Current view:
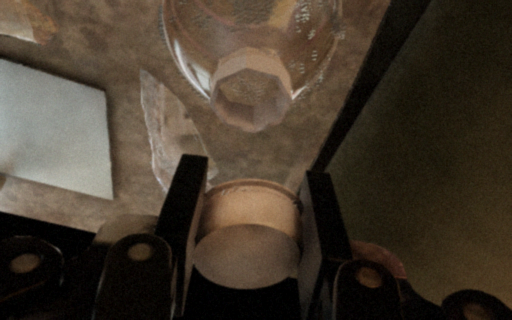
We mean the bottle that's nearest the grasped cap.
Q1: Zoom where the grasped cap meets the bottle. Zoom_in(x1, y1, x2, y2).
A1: zoom_in(90, 0, 380, 290)
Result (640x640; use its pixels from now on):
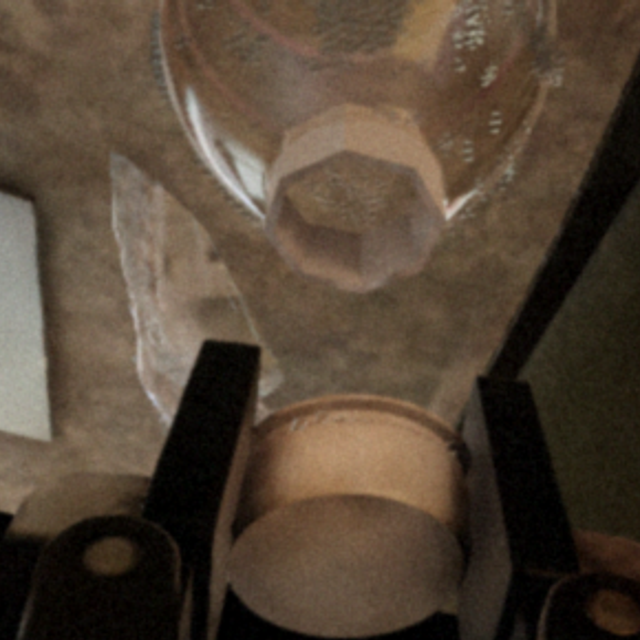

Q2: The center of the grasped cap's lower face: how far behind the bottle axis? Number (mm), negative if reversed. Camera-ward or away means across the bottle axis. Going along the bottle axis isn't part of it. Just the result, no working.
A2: +14

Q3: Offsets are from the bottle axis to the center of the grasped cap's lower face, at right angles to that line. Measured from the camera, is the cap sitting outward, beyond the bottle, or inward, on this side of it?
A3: Outward

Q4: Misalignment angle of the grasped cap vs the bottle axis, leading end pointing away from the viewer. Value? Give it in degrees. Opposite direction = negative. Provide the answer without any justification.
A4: +5

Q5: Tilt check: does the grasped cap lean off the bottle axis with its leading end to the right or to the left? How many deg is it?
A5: Left, 1 degree
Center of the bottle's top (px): (353, 226)
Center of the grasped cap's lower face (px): (351, 480)
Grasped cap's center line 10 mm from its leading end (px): (352, 545)
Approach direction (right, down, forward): [0.00, -0.72, 0.69]
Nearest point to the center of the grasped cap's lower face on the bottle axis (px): (351, 408)
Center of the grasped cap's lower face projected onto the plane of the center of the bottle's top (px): (353, 299)
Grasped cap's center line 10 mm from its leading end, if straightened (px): (350, 550)
